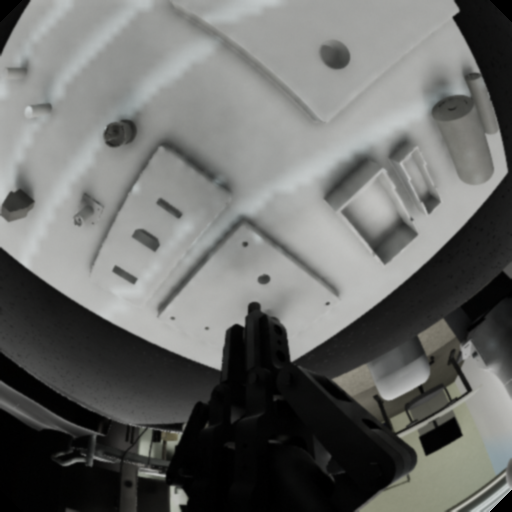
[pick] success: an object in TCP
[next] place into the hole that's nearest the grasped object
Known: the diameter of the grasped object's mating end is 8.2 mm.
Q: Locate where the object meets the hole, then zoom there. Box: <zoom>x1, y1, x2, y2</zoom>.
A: <zoom>200, 250, 300, 350</zoom>
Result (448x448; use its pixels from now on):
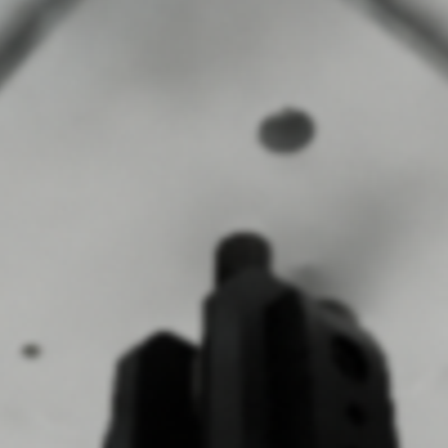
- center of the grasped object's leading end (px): (243, 249)
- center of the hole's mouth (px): (286, 132)
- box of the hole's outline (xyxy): [258, 109, 314, 153]
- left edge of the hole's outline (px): (258, 136)
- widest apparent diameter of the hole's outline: 57 px
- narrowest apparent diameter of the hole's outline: 43 px
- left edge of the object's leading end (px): (215, 251)
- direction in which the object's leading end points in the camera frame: [0.00, -0.58, 0.81]
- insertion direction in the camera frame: [-0.10, -0.57, 0.82]
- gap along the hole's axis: 19.0 mm
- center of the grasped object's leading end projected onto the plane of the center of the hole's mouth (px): (232, 163)
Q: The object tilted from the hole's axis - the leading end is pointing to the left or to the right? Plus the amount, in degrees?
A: Unclear from this view: probably between 13.0° left and 18.0° right. I'd look again from closer, or from another side.
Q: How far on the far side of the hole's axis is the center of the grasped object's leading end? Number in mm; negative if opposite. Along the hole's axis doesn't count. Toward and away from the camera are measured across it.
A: 4.7
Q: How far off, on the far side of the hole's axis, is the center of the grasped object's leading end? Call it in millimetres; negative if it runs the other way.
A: 4.7
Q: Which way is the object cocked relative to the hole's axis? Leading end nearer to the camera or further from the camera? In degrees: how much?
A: Can't tell exactly from this view: somewhere between 6.0° nearer and 25.0° further. A closer look or another angle would help.
